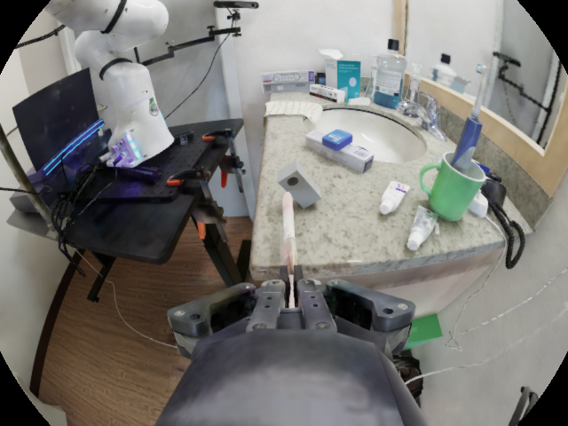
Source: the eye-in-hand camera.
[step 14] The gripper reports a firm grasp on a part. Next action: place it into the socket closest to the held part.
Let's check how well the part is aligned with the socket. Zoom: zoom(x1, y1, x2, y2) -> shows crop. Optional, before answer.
zoom(240, 150, 340, 250)
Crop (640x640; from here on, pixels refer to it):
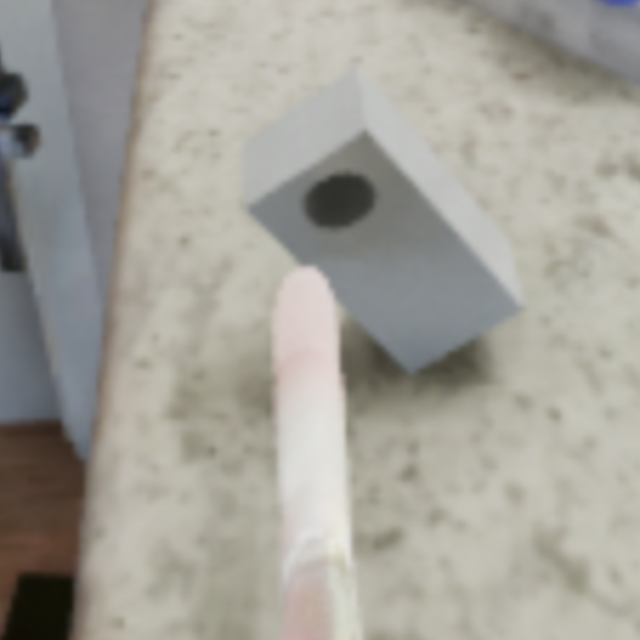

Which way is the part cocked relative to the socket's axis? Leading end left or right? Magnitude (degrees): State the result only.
0.7 degrees right

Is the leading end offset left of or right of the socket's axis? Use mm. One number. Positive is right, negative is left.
-8

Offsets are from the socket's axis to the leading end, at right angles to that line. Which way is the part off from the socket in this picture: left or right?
left

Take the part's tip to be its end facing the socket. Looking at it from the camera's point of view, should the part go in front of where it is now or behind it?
front

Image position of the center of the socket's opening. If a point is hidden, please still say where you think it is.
(339, 201)

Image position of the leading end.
(302, 278)

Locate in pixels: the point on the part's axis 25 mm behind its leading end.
(306, 362)

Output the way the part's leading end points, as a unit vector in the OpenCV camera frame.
[-0.02, -0.67, 0.75]

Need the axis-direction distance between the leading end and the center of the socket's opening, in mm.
18

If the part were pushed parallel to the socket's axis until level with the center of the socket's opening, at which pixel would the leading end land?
(299, 221)

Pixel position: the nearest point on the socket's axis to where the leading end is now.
(345, 257)
